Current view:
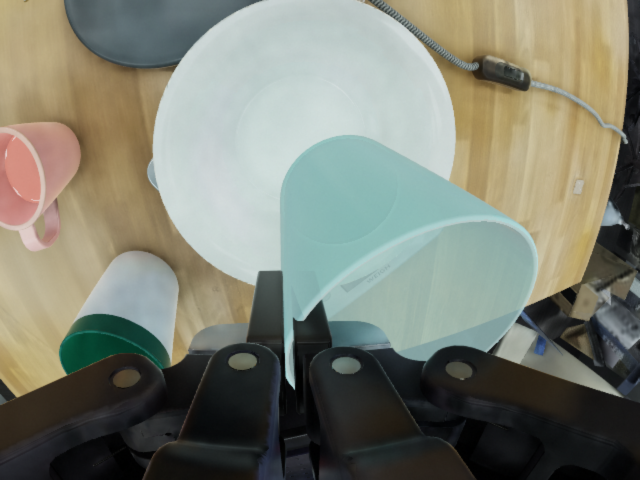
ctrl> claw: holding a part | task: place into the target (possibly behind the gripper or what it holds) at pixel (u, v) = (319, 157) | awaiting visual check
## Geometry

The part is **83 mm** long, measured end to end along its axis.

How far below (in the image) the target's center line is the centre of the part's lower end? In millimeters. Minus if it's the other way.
14

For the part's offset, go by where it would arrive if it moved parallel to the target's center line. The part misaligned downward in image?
Yes

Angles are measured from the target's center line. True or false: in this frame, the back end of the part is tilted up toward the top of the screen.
False
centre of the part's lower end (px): x=342, y=193
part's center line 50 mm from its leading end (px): x=384, y=262
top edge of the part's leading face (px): x=346, y=134
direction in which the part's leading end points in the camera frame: [-0.23, -0.57, 0.79]
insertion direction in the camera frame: [-0.23, -0.46, 0.86]
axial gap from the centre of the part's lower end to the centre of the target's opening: 17 mm
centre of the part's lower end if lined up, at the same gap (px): x=327, y=165
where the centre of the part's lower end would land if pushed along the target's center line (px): x=332, y=182
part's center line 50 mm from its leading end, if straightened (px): x=387, y=246
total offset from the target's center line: 15 mm
